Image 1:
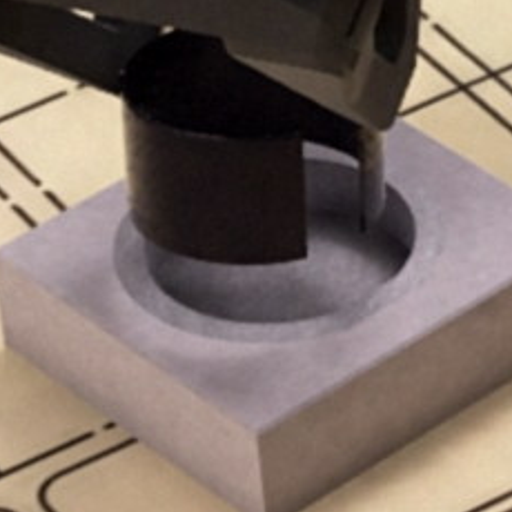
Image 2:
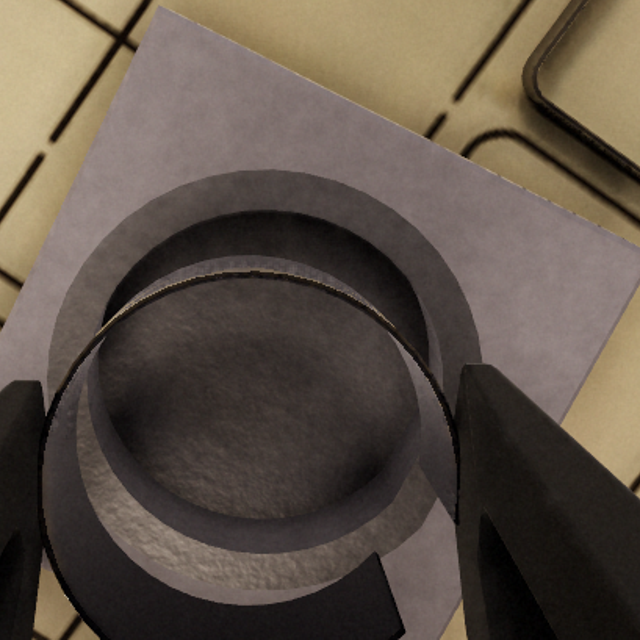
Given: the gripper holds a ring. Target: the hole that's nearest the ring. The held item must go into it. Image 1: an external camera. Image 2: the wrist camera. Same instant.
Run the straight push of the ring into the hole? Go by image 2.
Not yet. Tilt the ring's rear end 7° to the far side, pivoting on its leading end. Move the ring 2.2 mm right and 2.7 mm to the near side. Then push it straight in.
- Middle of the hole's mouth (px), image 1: [279, 239]
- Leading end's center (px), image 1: [256, 199]
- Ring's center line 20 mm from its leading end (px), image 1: [251, 95]
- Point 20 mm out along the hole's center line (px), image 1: [269, 144]
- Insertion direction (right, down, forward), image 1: [0.06, 0.79, 0.61]
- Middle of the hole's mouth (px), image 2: [264, 385]
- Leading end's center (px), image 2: [248, 433]
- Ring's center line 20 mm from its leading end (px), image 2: [249, 477]
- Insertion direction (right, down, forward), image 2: [0.01, -0.14, 0.99]
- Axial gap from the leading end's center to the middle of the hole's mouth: 10.0 mm
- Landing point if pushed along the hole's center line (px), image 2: [248, 406]
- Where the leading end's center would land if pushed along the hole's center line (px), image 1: [261, 246]

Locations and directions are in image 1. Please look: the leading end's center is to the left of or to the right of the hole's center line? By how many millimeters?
Left, 3.2 mm

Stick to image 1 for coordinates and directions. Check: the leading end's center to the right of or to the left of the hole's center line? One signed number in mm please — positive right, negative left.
-3.2

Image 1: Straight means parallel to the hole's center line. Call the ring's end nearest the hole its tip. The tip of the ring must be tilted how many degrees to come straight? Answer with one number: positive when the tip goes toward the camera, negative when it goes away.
-6°
